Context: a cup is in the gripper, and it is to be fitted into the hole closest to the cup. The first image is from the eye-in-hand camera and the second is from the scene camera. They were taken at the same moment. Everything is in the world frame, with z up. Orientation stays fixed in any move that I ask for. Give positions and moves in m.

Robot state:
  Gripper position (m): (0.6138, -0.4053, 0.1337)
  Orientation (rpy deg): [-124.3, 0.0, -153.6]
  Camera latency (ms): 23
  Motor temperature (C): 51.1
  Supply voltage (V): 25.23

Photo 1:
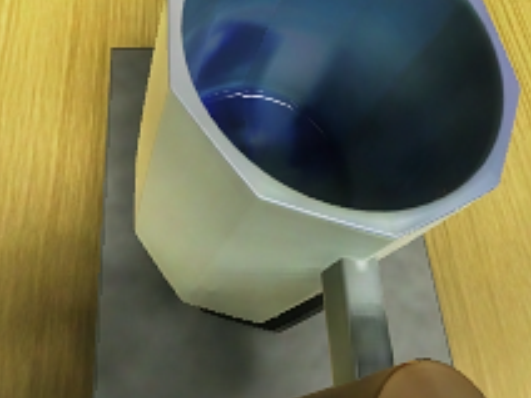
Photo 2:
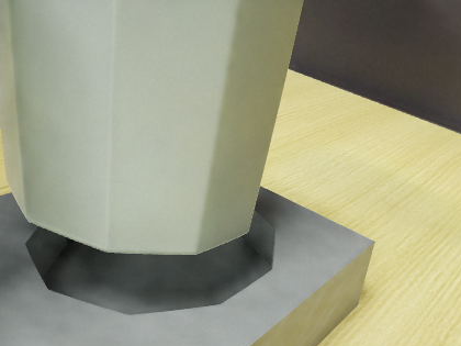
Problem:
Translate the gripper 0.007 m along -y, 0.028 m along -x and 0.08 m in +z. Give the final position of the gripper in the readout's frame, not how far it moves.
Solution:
(0.5858, -0.4123, 0.2137)
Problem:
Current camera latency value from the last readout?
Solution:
23 ms
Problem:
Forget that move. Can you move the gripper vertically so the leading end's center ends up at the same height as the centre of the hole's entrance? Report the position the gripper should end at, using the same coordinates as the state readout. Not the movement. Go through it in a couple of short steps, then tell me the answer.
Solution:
Now at (0.6138, -0.4053, 0.1337)
Move by (0.0000, 0.0000, -0.0133)
x: 0.6138 + 0.0000 = 0.6138
y: -0.4053 + 0.0000 = -0.4053
z: 0.1337 - 0.0133 = 0.1204
Answer: (0.6138, -0.4053, 0.1204)
